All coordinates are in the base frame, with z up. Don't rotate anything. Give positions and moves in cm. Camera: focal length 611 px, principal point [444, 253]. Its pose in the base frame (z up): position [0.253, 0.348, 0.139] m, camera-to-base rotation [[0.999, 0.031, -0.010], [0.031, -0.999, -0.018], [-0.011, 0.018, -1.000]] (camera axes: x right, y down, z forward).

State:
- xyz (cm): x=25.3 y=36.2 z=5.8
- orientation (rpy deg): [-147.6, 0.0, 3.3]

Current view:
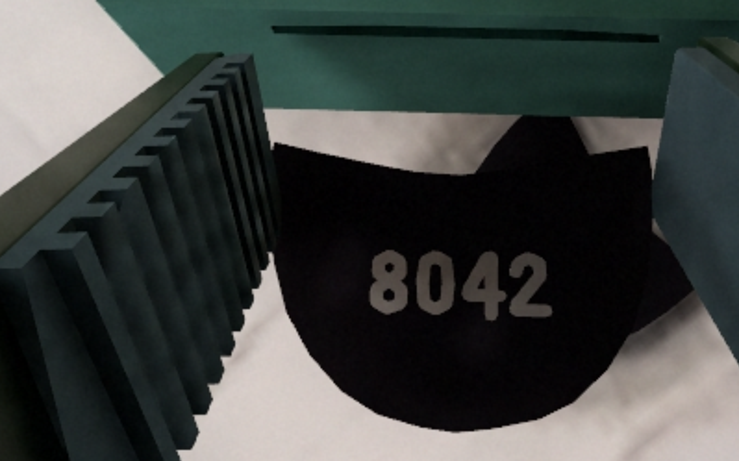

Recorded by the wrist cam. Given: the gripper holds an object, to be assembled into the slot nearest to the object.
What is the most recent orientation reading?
[-147.6, 0.0, 3.3]
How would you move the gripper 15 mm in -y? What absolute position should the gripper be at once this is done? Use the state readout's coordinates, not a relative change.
x=25.3 y=34.7 z=5.8
